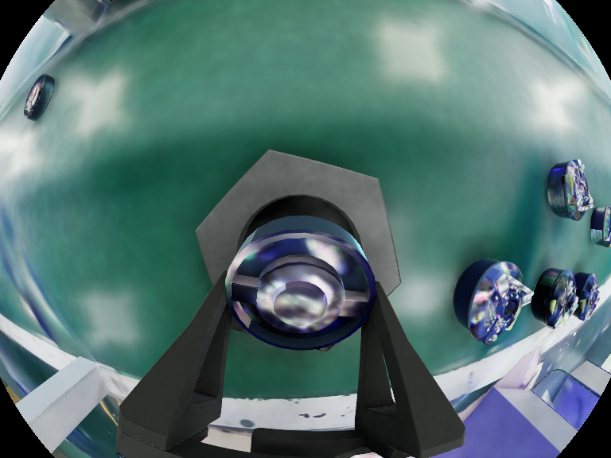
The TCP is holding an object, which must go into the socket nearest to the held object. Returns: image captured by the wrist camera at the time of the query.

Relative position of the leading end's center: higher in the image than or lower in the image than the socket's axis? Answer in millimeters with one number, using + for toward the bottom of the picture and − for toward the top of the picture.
7.2
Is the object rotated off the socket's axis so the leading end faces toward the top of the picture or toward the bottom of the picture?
Up
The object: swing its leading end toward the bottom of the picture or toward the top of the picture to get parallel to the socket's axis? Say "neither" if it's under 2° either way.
Down
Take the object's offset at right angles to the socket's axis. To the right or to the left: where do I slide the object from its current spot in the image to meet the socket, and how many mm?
To the left, 0.8 mm
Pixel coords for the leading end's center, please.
(301, 278)
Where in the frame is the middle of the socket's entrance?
(299, 259)
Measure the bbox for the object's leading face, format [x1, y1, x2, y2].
[235, 214, 366, 325]
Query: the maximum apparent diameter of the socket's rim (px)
127
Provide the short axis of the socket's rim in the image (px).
123
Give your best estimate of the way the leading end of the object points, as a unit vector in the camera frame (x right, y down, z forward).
[0.00, -0.36, 0.93]
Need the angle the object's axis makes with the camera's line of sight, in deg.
33
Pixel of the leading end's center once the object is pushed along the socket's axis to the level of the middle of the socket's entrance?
(301, 272)
